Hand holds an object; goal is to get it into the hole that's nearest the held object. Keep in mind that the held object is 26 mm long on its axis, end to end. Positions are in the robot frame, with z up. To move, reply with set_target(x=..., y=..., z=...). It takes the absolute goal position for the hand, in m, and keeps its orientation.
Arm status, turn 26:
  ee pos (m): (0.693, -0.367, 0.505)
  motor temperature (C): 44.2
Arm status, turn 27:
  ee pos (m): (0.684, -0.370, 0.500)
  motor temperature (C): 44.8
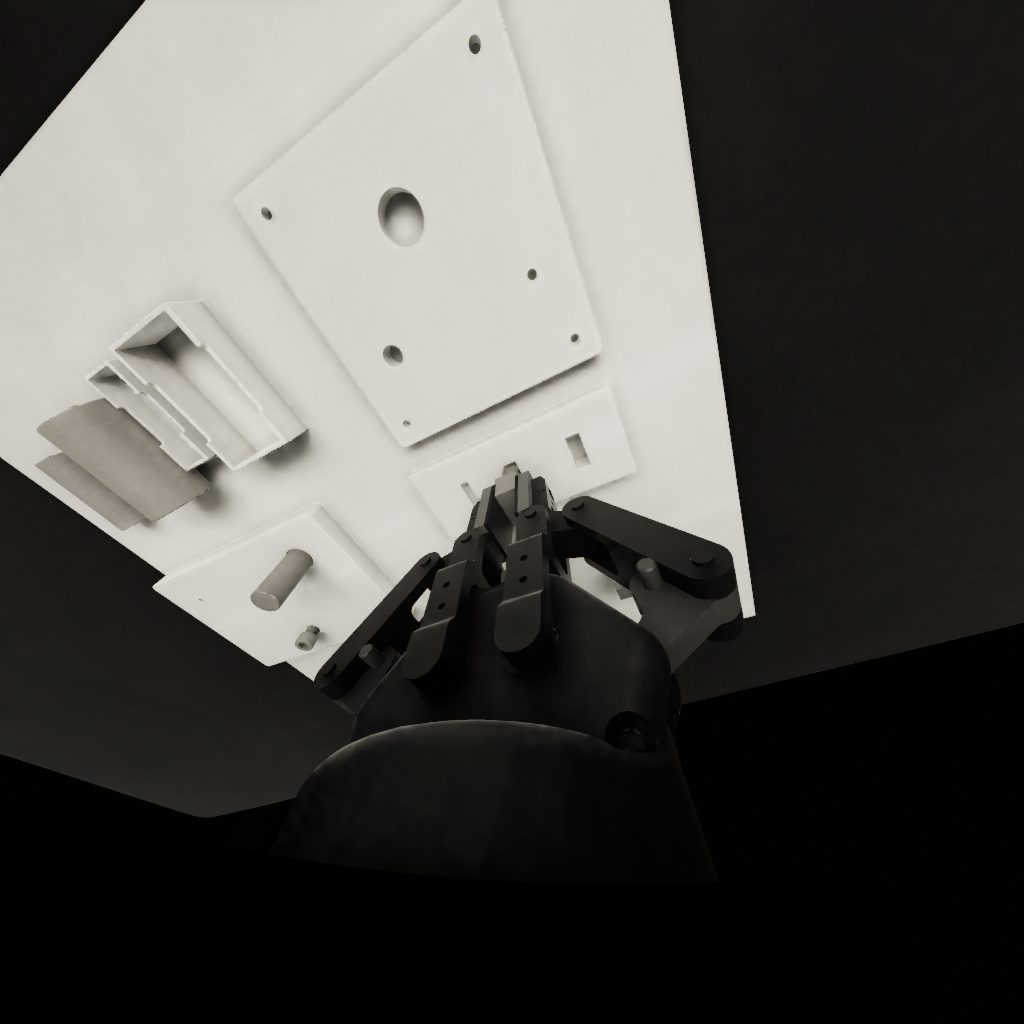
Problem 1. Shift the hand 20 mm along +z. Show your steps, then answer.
Now at (0.684, -0.370, 0.500)
Move by (0.000, 0.000, 0.020)
x: 0.684 + 0.000 = 0.684
y: -0.370 + 0.000 = -0.370
z: 0.500 + 0.020 = 0.520
So: set_target(x=0.684, y=-0.370, z=0.520)

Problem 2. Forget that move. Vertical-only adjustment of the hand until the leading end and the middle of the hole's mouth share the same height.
set_target(x=0.684, y=-0.370, z=0.499)
